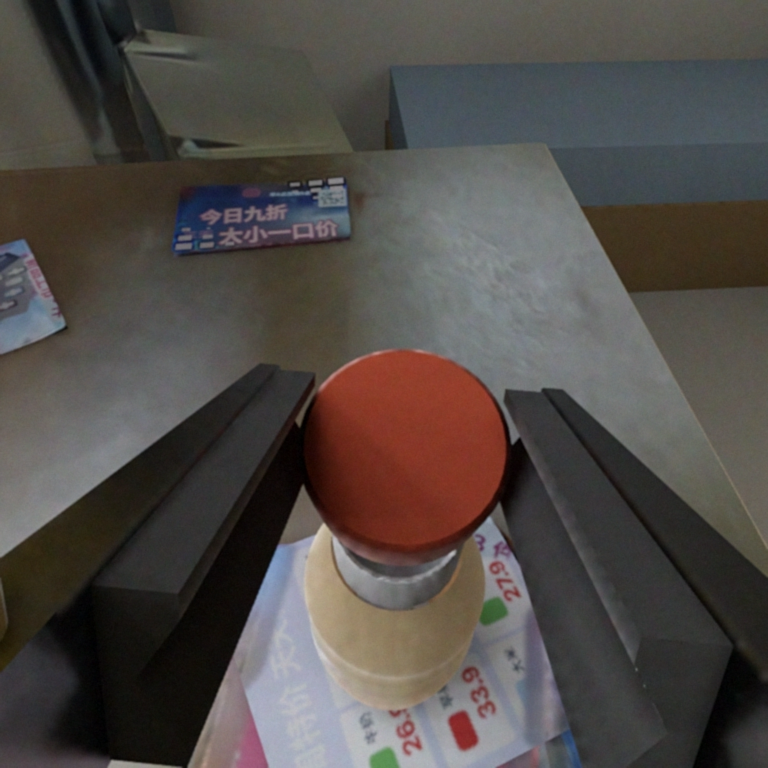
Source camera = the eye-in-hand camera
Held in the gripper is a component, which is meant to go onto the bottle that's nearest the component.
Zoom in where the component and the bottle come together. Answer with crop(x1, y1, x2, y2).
crop(260, 290, 570, 600)
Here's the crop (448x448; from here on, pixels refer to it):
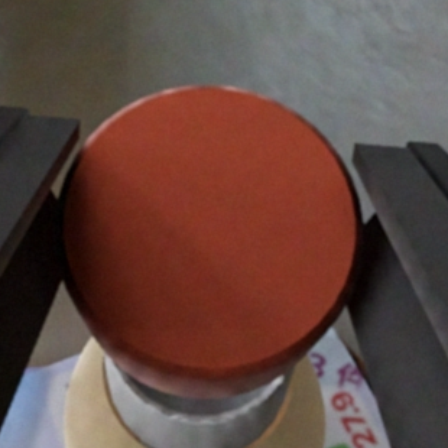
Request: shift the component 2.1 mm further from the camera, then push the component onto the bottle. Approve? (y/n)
No. Swing the component's tail end 14° further from the camera, pivoting on its lower end. Then make that move, and guide it straight on.
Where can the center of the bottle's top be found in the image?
(201, 326)
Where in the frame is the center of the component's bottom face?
(205, 259)
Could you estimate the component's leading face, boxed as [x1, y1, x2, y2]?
[72, 139, 337, 399]
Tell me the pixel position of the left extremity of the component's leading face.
(73, 248)
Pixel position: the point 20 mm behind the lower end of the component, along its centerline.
(209, 217)
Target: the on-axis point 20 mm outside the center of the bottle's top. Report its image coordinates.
(205, 272)
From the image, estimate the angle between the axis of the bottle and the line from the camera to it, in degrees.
25°
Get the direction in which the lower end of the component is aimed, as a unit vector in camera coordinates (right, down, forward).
[0.00, 0.42, 0.91]
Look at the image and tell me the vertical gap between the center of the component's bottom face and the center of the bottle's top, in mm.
27.7 mm
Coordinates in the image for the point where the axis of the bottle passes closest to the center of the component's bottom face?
(207, 247)
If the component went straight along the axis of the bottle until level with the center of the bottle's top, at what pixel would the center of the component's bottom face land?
(198, 337)
